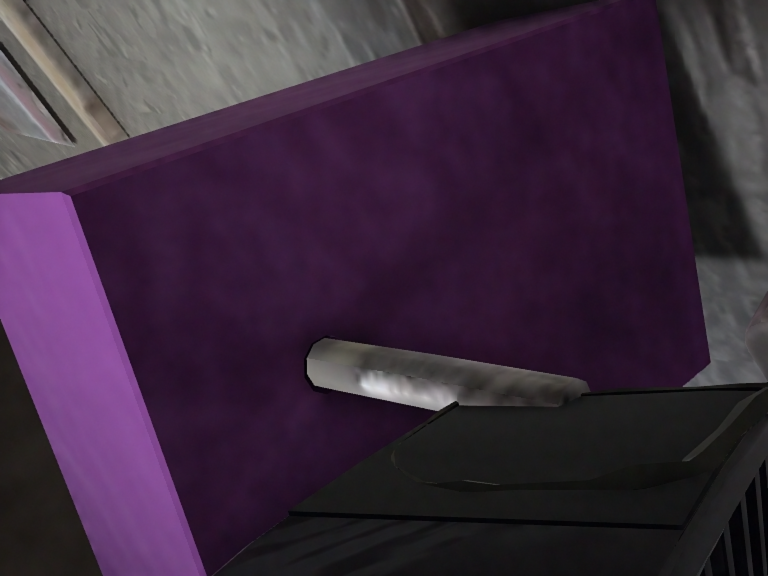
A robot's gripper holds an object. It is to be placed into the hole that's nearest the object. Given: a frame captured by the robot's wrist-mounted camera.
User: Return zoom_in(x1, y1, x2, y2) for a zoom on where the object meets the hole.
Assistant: zoom_in(250, 180, 610, 540)
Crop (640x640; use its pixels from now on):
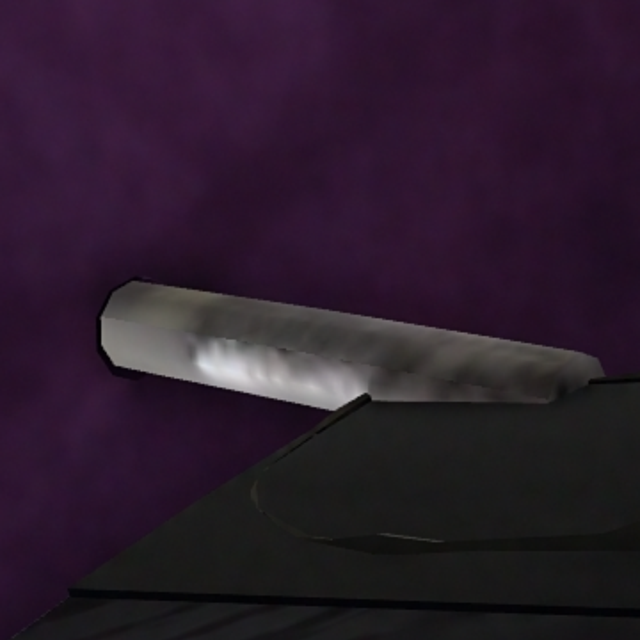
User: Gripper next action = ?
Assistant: Swing the object's back end 3.2° nearer to the camera, pivoting on its leading end. Shift the object 0.0007 m further from the camera. Then slide it straight in.
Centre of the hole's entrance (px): [137, 328]
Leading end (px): [133, 325]
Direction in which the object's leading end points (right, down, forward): [-0.70, -0.07, 0.71]
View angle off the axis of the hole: 39.0°
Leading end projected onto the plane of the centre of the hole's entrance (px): [128, 324]
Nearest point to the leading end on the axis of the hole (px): [142, 329]
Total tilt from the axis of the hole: 3.2°
